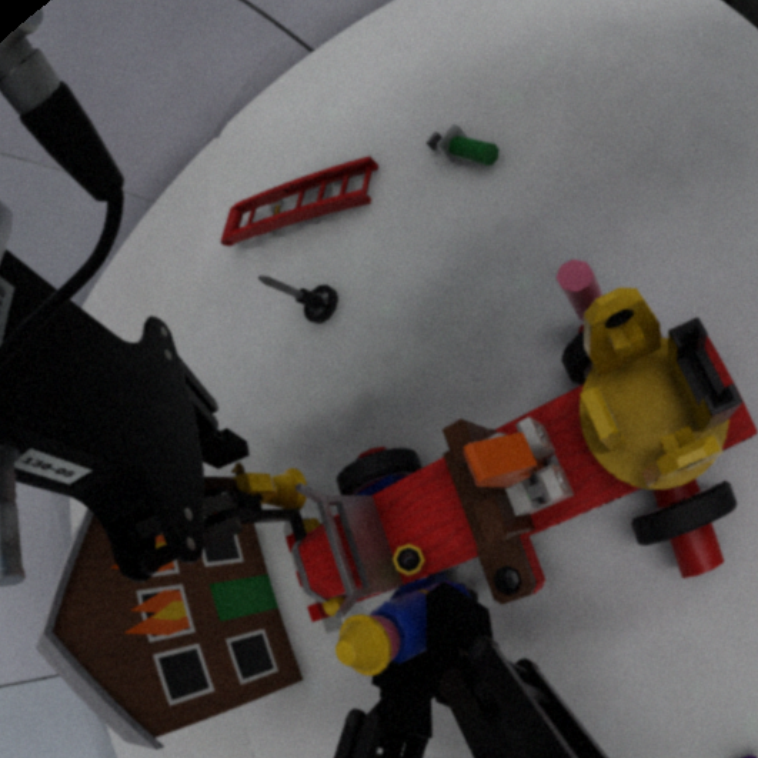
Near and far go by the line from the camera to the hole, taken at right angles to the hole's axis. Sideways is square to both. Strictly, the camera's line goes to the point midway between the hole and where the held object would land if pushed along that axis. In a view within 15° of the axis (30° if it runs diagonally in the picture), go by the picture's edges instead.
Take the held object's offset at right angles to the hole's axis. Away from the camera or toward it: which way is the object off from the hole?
away
